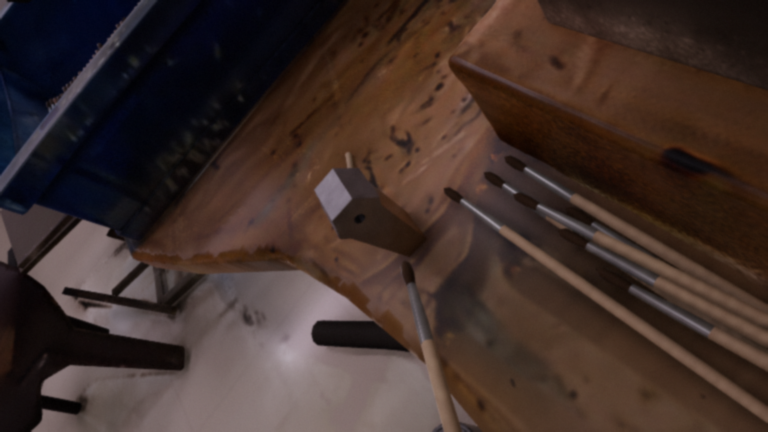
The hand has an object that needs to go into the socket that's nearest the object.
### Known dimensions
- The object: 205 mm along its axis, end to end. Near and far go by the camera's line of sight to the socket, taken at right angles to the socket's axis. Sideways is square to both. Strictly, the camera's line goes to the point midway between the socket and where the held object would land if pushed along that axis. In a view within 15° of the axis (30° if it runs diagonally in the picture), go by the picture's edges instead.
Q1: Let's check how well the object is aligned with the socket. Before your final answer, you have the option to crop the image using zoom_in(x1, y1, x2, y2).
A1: zoom_in(350, 190, 460, 300)
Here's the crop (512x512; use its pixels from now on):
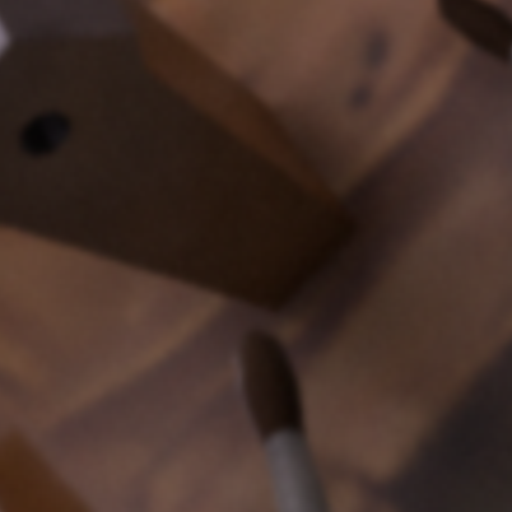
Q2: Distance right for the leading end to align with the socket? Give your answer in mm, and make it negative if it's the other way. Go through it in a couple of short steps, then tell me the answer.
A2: Leading end at (251, 327), socket at (45, 134)
Gap along the axis ≈ 34.6 mm
Pushed straight in, it lands at (120, 132)
Its miss has a component of 64.3 px right
Scale that way ≈ 8.35 px/mm
Offset = 64.3 / 8.35 = 7.7 mm
=> -7.7
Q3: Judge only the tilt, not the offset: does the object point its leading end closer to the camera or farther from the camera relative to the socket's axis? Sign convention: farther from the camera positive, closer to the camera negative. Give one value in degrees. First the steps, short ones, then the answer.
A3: If it were straight, the object would be seen about 55° from end-on
It's seen about 44° from end-on
Its rear end leans 55 - 44 = 11° closer to the camera, so its leading end points farther from the camera
=> +11
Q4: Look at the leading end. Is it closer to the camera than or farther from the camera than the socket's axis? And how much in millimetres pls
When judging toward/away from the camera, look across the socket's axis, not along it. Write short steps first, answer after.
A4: Leading end at (251, 327), socket at (45, 134)
Gap along the axis ≈ 34.6 mm
Pushed straight in, it lands at (120, 132)
Its miss has a component of 40.2 px farther from the camera
Scale that way ≈ 5.55 px/mm
Offset = 40.2 / 5.55 = 7.2 mm
=> farther, 7.2 mm
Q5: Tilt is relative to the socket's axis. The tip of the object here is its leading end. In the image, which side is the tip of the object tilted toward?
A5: Right
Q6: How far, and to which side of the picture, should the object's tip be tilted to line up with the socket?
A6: 13° to the left
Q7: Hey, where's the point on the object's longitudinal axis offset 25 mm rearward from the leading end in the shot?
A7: (299, 492)
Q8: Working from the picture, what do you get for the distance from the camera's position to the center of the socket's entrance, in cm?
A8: 26.3 cm
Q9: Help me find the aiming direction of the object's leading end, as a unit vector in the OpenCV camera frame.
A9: [-0.16, -0.60, 0.78]
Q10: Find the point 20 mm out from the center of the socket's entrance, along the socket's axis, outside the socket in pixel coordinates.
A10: (115, 245)
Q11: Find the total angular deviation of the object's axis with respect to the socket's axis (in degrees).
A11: 17 degrees
